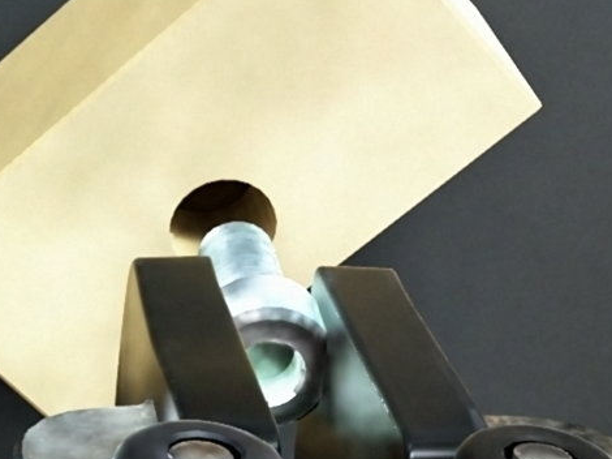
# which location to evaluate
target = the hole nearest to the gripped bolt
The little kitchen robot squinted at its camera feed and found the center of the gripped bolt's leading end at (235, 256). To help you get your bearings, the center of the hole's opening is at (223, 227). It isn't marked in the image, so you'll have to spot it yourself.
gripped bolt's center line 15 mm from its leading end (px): (255, 326)
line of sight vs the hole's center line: 30 degrees
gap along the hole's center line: 10 mm
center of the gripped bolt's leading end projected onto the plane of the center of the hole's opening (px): (221, 211)
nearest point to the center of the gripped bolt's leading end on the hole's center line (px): (236, 273)
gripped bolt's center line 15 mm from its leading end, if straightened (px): (259, 337)
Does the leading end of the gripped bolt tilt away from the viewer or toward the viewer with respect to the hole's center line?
away
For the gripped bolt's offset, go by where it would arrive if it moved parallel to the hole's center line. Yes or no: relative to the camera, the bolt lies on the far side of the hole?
No
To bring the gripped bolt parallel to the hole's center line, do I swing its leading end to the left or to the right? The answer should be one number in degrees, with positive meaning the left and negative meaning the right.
0
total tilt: 5 degrees
